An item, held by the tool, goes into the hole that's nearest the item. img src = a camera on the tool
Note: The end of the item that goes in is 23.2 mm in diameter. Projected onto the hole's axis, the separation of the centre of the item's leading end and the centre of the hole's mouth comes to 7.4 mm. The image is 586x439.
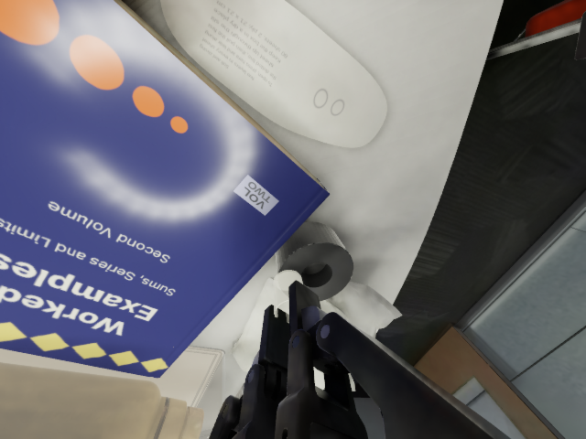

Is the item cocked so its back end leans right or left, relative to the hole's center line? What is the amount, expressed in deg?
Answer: Left, 1 degree
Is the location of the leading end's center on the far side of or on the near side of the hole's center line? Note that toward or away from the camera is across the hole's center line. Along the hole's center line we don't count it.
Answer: Near side
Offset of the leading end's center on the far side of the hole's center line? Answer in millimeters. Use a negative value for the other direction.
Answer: -10.6
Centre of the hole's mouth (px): [316, 275]
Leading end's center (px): [287, 280]
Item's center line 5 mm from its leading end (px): [288, 284]
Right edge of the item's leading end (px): [301, 276]
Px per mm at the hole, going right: 1.2
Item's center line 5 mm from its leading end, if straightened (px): [288, 284]
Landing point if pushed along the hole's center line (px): [286, 273]
